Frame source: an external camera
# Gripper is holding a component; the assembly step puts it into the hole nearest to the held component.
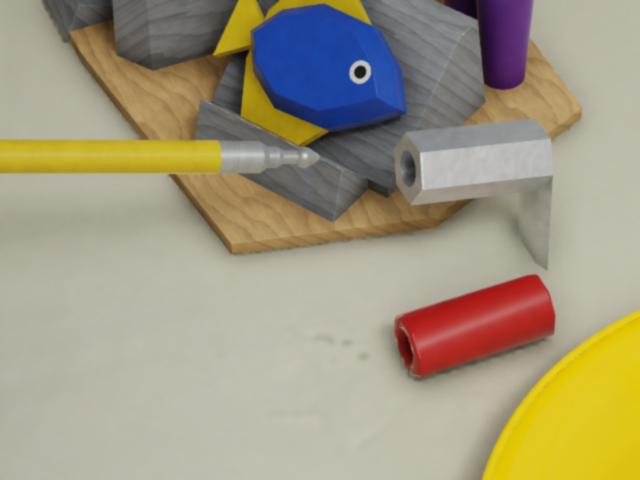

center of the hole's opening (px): (407,168)
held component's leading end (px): (318,157)
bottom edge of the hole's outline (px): (409,187)
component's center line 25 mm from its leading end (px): (234,157)
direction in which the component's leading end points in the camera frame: [0.94, -0.01, 0.35]
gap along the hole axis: 24 mm
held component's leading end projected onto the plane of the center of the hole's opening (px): (396,149)

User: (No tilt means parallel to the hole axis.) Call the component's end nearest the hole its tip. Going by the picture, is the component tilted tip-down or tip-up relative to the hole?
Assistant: tip-down

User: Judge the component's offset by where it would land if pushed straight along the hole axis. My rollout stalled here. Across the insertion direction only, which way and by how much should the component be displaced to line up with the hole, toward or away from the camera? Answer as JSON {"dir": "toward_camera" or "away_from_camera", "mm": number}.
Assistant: {"dir": "toward_camera", "mm": 7}

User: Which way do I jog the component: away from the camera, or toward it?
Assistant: toward

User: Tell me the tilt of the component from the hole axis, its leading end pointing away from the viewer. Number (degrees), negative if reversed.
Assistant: -1

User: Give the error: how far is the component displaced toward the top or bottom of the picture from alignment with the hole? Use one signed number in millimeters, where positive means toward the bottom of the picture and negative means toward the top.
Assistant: -6 mm

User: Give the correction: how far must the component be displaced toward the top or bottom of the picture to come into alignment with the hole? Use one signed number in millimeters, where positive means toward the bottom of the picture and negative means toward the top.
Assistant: +6 mm
